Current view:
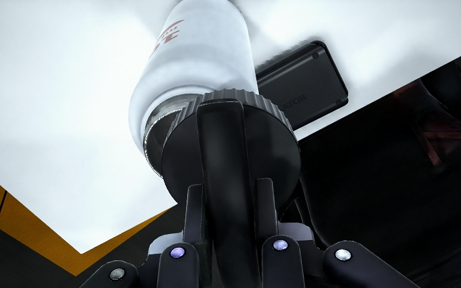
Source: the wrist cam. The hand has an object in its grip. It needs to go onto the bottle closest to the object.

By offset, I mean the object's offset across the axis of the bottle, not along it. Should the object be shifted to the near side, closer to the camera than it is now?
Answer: No
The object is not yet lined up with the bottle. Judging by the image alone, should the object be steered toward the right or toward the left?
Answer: Toward the left
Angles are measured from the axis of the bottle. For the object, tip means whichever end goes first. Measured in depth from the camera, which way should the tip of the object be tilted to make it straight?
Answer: Toward the camera
